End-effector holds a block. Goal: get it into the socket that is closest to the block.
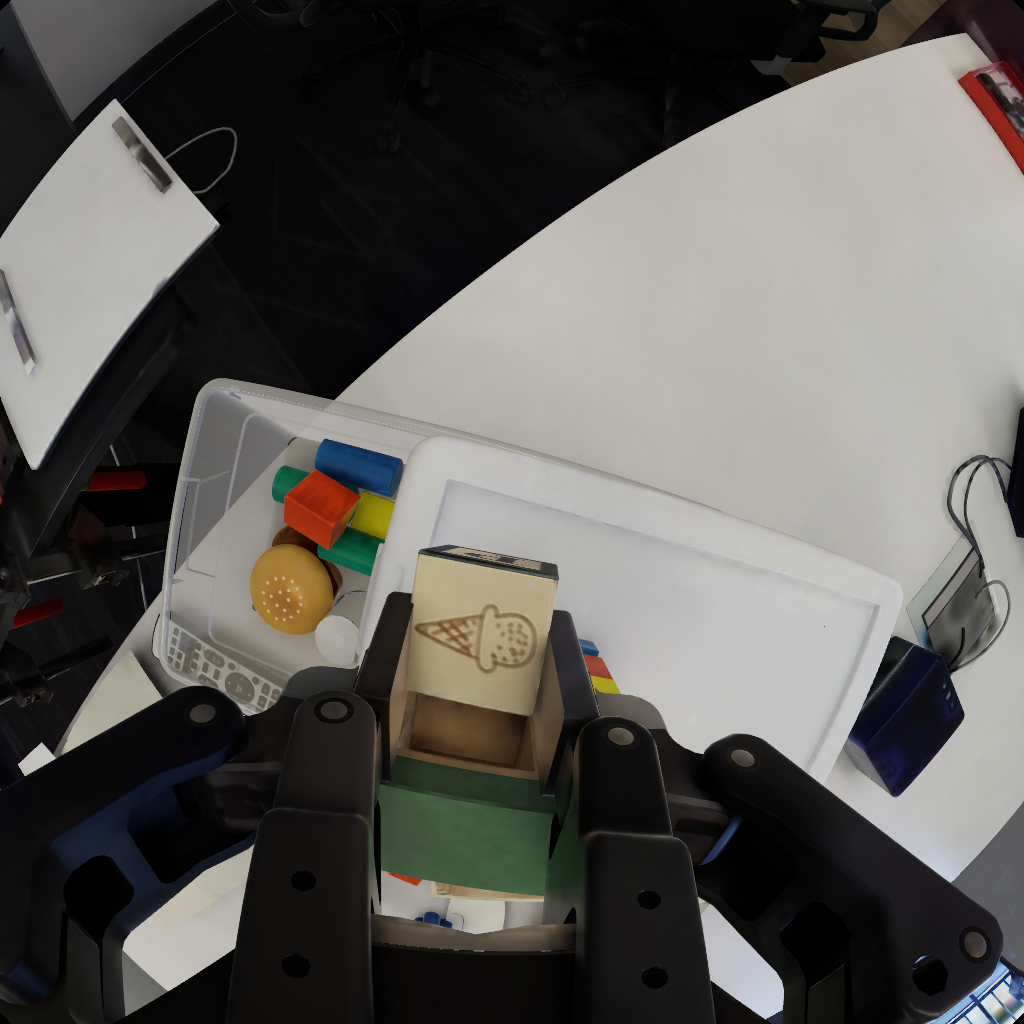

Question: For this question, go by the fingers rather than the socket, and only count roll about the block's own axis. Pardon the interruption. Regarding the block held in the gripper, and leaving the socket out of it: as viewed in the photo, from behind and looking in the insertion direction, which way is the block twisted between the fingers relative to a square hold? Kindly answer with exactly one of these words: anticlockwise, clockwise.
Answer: clockwise
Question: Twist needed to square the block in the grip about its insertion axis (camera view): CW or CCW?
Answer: CCW
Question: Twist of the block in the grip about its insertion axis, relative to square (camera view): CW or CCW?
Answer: CW
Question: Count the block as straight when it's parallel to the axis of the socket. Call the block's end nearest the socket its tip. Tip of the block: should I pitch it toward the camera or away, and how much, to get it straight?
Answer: Away, 5°
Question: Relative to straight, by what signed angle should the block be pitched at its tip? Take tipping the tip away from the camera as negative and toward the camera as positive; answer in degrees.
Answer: -5°
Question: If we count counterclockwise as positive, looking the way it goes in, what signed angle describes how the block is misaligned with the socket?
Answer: -7°
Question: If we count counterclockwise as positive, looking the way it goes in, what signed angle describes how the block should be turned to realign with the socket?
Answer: 7°
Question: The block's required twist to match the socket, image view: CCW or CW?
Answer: CCW
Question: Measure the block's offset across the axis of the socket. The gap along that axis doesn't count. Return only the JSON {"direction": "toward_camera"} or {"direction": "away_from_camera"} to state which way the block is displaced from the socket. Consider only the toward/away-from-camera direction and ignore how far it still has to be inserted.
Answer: {"direction": "toward_camera"}
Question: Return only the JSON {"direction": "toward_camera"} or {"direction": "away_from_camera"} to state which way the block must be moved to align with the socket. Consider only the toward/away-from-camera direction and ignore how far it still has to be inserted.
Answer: {"direction": "away_from_camera"}
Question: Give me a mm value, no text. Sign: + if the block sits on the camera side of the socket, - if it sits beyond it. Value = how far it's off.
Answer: 1.4
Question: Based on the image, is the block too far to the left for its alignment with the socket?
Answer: Yes
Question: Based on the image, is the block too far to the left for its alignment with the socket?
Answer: Yes
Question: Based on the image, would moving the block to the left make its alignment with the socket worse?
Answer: Yes
